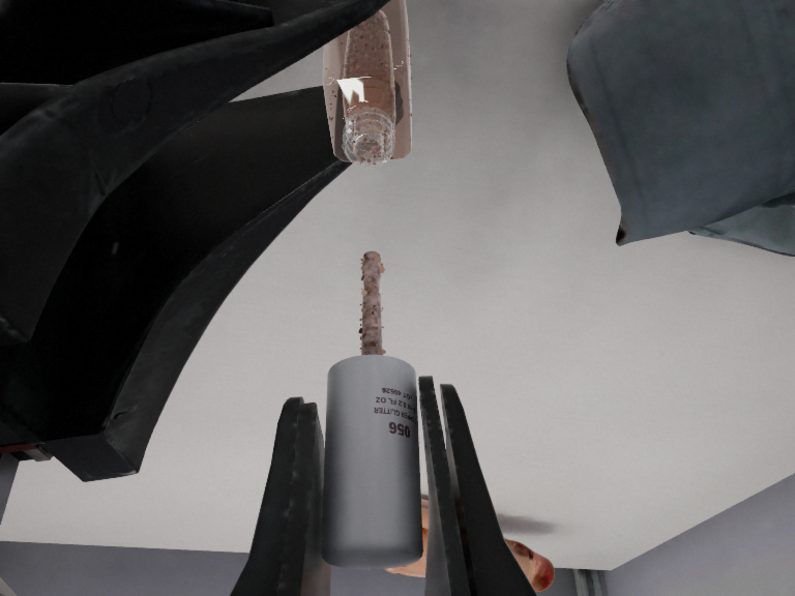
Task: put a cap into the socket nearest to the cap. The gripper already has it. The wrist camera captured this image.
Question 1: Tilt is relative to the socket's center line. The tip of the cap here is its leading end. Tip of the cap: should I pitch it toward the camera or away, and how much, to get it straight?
Away, 4°

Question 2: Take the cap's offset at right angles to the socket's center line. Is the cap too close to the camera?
Yes.

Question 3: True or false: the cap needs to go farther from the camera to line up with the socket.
True

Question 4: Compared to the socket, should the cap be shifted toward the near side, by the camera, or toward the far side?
Toward the far side, 5.4 mm.
